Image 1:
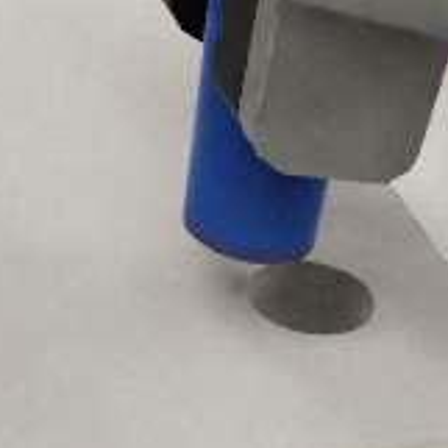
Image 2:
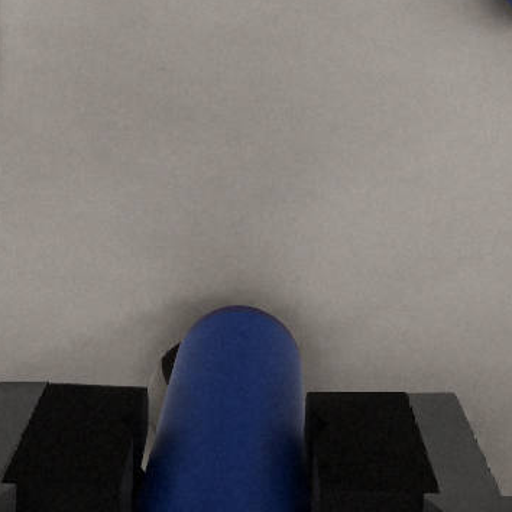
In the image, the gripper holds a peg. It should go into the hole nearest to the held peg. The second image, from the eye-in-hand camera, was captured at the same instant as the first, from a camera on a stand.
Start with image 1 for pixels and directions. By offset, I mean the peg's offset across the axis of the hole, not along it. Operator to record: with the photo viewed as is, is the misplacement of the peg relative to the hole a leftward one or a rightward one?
Leftward
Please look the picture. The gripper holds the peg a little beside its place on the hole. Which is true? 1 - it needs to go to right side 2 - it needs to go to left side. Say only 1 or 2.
1
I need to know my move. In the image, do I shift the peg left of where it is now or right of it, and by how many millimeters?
Right of it, 8.5 mm
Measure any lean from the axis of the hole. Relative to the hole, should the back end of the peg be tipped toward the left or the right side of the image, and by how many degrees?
Toward the left side, 3 degrees
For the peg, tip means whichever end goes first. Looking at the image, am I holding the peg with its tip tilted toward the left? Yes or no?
Yes
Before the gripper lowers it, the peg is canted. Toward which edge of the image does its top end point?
Right
